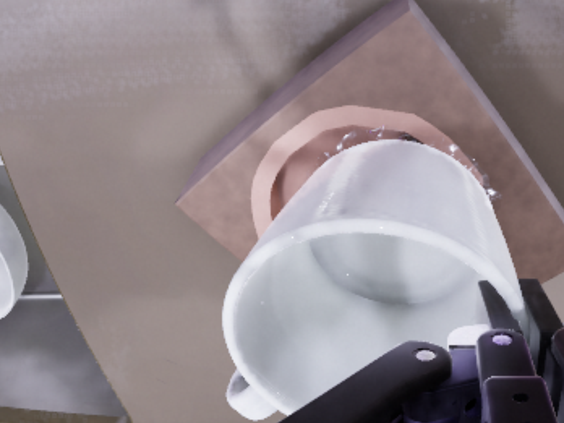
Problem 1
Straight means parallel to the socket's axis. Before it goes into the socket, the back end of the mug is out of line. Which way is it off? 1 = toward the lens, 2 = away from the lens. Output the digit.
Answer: 1
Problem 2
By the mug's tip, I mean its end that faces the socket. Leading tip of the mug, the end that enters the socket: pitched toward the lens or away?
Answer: Away
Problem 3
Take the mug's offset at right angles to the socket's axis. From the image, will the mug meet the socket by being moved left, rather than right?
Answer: Yes
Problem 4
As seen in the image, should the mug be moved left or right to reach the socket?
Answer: Left
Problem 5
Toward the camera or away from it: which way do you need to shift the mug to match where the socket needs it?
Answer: Away
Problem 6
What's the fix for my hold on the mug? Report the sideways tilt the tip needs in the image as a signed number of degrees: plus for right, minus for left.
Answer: -7°
